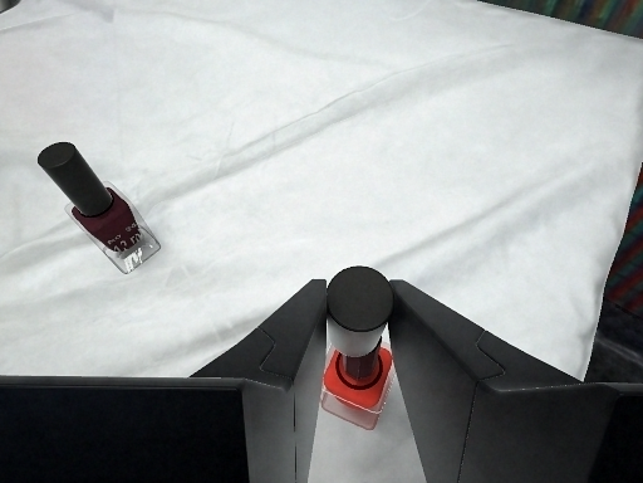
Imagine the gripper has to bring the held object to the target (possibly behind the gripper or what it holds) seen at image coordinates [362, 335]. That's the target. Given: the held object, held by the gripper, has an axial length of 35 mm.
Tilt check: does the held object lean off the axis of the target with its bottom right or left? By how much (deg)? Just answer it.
left, 1.8 deg
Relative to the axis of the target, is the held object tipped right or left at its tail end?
right
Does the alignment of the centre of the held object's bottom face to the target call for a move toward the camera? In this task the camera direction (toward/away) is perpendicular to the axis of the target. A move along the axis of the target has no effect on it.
yes
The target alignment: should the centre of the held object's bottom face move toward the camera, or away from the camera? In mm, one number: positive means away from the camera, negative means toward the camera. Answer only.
-0.9
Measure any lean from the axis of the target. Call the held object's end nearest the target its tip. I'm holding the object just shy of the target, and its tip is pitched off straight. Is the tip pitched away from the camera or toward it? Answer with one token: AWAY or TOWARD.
AWAY
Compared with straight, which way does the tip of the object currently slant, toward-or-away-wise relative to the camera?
Away from the camera
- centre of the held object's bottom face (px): (354, 330)
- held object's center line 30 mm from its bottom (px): (359, 302)
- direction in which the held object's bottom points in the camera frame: [0.03, 0.43, 0.90]
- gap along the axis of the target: 1.4 mm
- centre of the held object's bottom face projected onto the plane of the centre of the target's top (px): (353, 331)
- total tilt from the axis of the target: 8.5 deg
